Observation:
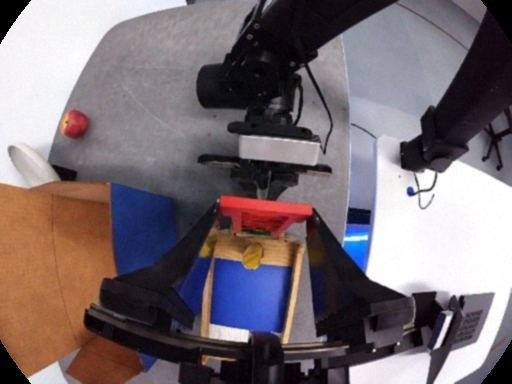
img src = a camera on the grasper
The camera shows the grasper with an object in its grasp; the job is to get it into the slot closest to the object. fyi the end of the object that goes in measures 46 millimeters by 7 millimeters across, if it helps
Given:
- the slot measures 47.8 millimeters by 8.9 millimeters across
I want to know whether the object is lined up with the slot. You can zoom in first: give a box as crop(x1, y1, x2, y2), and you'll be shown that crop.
crop(200, 180, 310, 290)
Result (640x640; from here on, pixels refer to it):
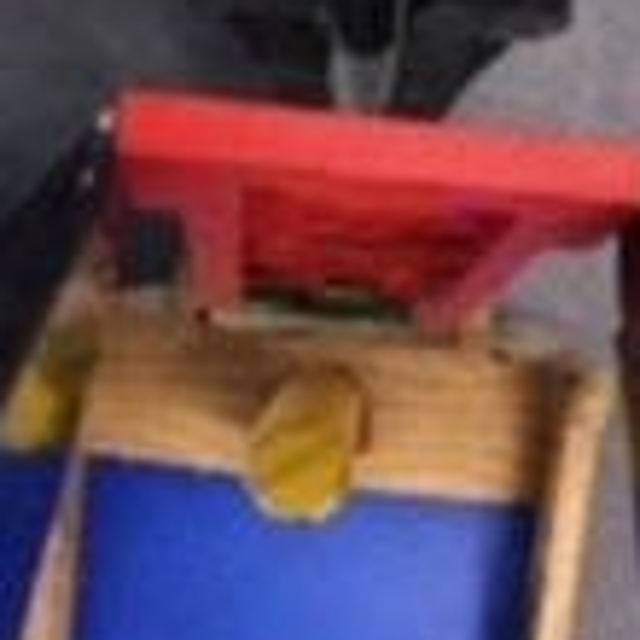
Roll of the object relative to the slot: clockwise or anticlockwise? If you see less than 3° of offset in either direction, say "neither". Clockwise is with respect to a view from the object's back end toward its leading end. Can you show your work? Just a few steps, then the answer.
Across its leading end, its midline runs from (208, 295) to (441, 318)
Matched to the slot, that would run from (209, 293) to (441, 320)
So it's rolled about 1° anticlockwise
So: neither
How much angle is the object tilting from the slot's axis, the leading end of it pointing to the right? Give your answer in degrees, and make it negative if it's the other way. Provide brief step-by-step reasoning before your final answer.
Leading end at (325, 307)
50 mm back along its center line: (348, 251)
If it were straight, that would be at (309, 330)
The difference has a component of 39.3 px to the right
At about 6.88 px/mm, that's 39.3 / 6.88 = 5.7 mm
Its back end leans asin(5.7 / 50) = 7° that way, so its leading end points to the left
So: -7
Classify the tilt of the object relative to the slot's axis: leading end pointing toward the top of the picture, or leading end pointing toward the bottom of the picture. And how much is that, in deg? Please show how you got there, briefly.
Leading end at (325, 307)
50 mm back along its center line: (348, 251)
If it were straight, that would be at (309, 330)
The difference has a component of 78.8 px toward the top of the picture
At about 6.84 px/mm, that's 78.8 / 6.84 = 11.5 mm
Its back end leans asin(11.5 / 50) = 13° that way, so its leading end points toward the bottom of the picture
So: Down, 13°
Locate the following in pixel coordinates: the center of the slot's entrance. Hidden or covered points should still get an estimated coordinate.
(329, 313)
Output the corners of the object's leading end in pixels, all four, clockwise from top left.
(210, 282), (441, 305), (440, 330), (207, 307)
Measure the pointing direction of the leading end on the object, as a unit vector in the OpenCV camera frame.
[-0.07, 0.36, 0.93]
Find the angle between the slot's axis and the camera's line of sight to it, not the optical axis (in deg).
5°
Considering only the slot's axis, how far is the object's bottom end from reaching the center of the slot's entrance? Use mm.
Unclear from nearly end-on: about 0 to 24 mm. A look from the side would help.
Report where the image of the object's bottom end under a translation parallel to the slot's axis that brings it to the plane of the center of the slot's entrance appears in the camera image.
(327, 304)
